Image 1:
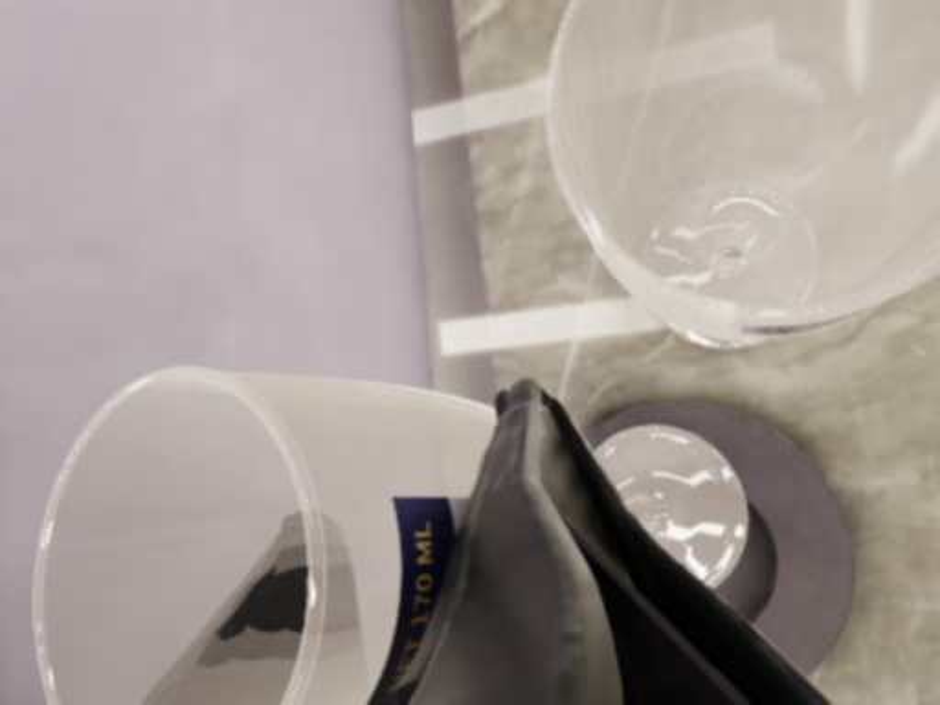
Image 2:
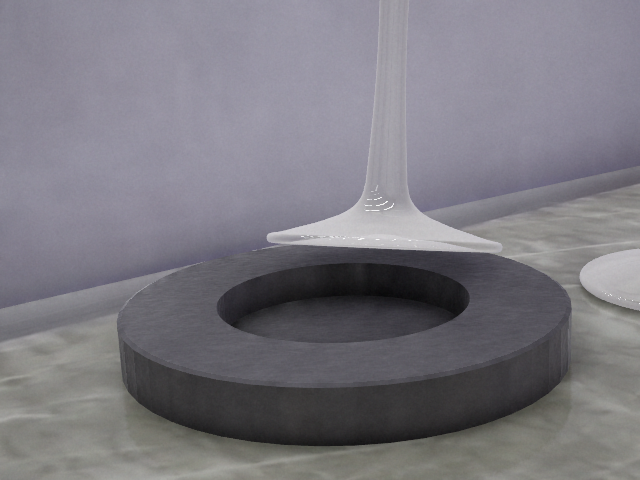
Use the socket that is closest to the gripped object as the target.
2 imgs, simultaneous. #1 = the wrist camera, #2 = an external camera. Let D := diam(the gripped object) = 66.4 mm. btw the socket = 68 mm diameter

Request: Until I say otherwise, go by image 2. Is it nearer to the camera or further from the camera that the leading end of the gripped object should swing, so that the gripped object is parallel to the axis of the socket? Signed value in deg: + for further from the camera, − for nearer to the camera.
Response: 15
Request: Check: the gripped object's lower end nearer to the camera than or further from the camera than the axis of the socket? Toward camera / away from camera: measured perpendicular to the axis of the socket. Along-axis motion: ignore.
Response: further
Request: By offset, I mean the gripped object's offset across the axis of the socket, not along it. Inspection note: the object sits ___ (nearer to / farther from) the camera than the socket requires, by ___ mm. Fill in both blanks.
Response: Farther from, 18.5 mm
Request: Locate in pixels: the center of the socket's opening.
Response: [342, 298]
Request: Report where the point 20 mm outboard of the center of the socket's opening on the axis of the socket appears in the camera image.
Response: [339, 227]
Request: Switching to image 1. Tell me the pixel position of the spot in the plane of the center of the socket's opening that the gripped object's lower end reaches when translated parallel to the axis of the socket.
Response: [657, 506]
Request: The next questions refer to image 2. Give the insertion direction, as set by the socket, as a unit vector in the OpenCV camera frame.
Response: [0.04, 0.96, 0.26]
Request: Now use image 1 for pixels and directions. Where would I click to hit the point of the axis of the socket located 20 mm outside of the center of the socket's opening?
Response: [681, 575]
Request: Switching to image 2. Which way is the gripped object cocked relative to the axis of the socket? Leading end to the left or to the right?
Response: left
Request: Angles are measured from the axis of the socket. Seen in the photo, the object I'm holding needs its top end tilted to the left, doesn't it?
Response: Yes
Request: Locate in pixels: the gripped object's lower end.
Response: [383, 247]
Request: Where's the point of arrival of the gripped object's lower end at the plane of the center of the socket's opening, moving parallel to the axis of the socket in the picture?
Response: [384, 277]
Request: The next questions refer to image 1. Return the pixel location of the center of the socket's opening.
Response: [683, 557]
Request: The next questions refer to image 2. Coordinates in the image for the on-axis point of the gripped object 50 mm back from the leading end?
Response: [391, 71]
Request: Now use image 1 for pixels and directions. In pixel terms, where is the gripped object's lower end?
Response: [656, 511]
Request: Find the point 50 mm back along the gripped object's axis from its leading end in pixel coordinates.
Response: [617, 516]
